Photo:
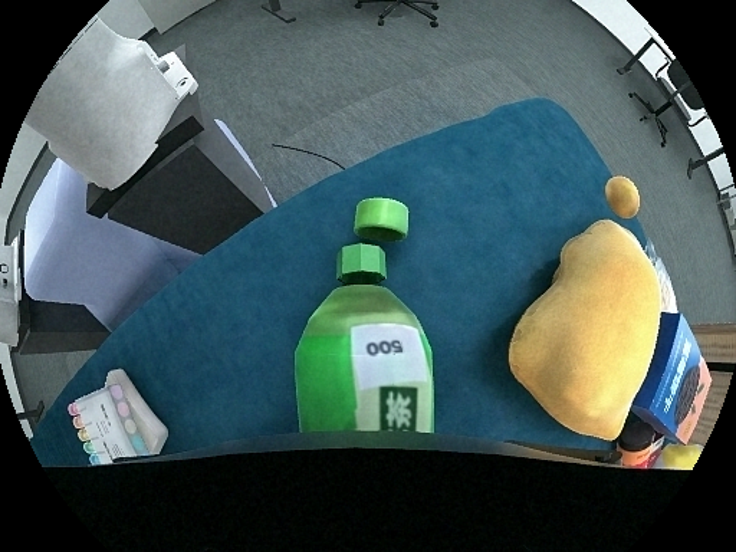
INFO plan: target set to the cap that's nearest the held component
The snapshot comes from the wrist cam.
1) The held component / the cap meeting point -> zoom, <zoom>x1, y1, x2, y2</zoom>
<zoom>230, 180, 470, 420</zoom>
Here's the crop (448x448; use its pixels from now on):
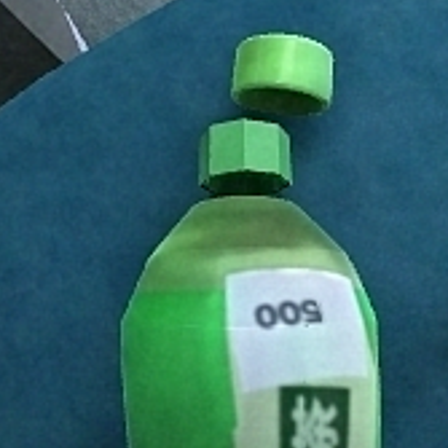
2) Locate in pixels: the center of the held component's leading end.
(244, 137)
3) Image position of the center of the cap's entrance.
(280, 102)
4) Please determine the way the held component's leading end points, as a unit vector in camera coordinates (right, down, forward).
[-0.02, -0.95, 0.30]
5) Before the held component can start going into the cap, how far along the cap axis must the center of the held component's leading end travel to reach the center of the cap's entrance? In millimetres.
14 mm
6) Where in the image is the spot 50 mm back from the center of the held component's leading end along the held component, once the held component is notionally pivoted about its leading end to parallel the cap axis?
(224, 311)
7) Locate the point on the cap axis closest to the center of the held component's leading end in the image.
(276, 145)
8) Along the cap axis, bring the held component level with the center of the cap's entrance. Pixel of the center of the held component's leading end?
(250, 92)
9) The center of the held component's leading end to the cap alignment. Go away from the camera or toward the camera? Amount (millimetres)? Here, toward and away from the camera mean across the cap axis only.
Unclear from this view: somewhere between 3 mm away and 16 mm away. I'd look again from closer, or from another side.
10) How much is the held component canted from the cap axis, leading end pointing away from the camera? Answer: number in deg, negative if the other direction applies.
10
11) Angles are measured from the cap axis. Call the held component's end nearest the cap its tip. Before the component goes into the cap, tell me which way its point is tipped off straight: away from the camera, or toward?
Away
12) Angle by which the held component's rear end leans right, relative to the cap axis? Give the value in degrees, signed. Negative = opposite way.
7
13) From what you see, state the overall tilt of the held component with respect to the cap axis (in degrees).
13 degrees
